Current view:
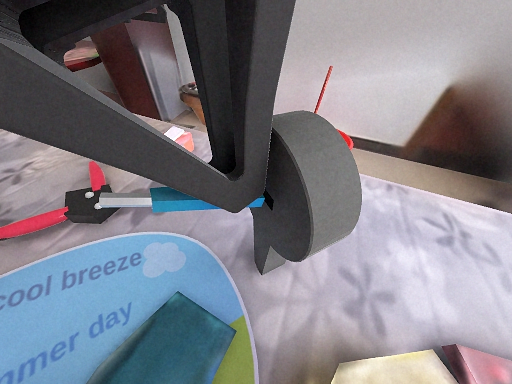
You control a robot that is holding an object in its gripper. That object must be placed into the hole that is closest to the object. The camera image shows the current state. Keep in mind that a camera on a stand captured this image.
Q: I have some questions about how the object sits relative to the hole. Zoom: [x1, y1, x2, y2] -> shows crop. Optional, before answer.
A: [100, 80, 310, 290]
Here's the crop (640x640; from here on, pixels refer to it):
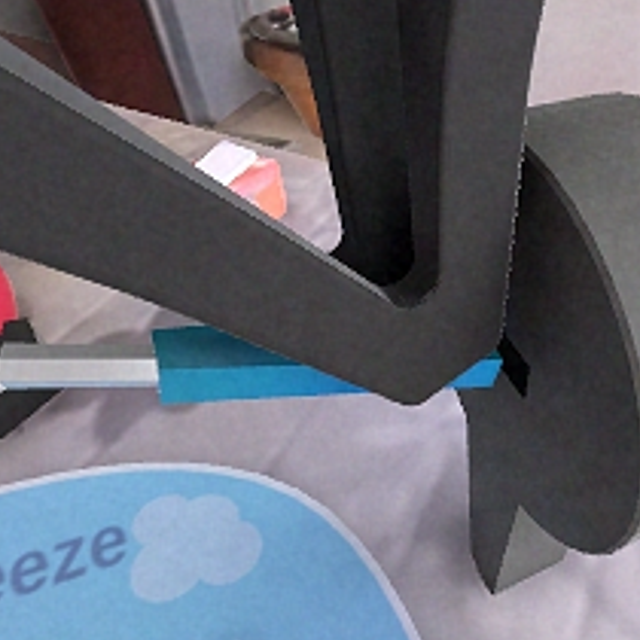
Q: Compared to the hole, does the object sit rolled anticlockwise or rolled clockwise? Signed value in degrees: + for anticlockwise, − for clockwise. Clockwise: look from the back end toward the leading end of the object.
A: 1
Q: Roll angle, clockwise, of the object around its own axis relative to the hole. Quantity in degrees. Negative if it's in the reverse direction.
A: -1
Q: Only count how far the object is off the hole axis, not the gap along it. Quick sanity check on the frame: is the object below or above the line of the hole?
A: Above
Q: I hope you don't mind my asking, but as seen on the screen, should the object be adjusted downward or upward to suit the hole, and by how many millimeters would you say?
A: Downward, 2 mm
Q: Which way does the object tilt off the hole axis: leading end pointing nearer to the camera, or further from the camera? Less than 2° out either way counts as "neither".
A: further
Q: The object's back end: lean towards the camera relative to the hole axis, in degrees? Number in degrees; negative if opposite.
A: 12
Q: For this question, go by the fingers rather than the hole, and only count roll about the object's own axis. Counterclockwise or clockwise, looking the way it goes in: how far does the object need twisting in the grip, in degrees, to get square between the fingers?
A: counterclockwise, 13 degrees
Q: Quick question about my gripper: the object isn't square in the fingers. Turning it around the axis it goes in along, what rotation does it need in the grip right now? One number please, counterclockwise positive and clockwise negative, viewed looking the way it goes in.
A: 13°
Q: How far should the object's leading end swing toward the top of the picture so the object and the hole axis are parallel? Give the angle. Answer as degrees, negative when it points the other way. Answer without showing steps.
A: 13
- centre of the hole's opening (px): [499, 347]
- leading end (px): [476, 341]
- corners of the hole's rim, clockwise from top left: [476, 295], [530, 367], [524, 401], [474, 330]
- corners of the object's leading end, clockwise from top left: [462, 299], [503, 359], [492, 386], [453, 324]
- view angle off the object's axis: 60°
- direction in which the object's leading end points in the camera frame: [0.86, -0.06, 0.50]
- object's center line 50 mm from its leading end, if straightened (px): [78, 475]
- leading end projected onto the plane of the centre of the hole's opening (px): [497, 334]
